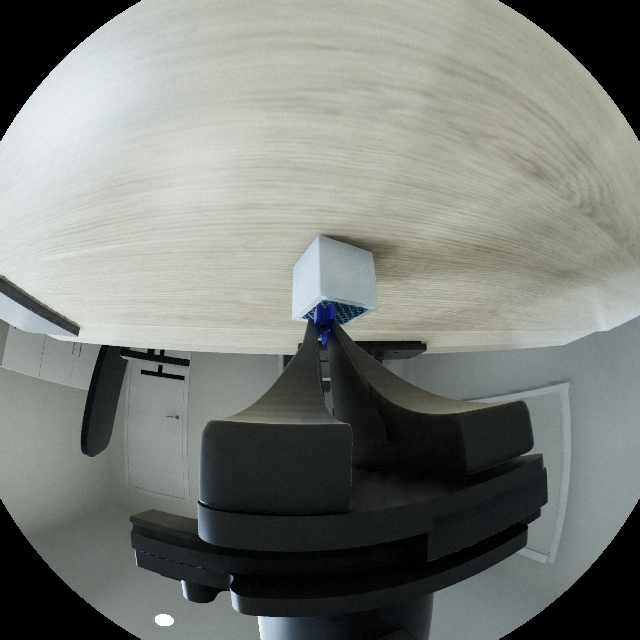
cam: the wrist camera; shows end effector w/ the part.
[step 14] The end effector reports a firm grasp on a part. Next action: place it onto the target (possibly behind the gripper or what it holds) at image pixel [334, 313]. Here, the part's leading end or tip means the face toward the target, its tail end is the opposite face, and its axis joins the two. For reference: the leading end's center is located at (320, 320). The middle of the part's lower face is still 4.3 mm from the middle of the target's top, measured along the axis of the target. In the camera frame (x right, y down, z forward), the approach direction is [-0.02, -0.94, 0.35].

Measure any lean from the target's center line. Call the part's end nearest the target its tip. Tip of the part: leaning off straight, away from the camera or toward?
Away
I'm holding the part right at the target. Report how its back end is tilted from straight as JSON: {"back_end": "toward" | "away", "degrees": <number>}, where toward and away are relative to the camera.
{"back_end": "toward", "degrees": 2}
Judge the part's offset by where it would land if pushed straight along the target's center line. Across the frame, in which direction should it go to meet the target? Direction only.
right
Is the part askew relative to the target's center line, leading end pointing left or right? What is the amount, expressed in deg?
Right, 1 deg
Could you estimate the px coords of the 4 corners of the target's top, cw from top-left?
(291, 319), (319, 294), (380, 307), (344, 327)
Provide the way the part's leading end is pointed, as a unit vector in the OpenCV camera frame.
[-0.01, -0.93, 0.38]
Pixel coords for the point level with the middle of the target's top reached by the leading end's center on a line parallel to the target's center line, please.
(320, 313)
